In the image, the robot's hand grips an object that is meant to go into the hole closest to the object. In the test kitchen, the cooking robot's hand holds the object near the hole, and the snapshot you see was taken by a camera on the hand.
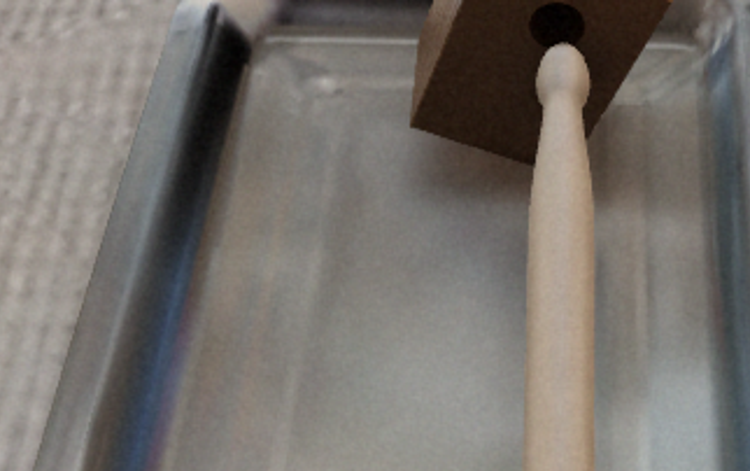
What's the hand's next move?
Swing the object's rear end 5.3° towards the camera, pivoting on its leading end. Shift the object 2 mm left. Then slide it straight in.
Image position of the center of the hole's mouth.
(557, 26)
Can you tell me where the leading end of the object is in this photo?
(563, 50)
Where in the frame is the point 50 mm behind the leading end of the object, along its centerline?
(561, 211)
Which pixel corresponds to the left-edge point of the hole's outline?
(528, 26)
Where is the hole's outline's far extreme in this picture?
(556, 49)
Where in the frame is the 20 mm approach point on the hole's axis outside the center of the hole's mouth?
(556, 81)
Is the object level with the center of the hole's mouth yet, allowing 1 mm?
no
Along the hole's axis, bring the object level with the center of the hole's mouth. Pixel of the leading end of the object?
(563, 27)
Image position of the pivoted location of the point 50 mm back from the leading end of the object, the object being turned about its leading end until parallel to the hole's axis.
(562, 198)
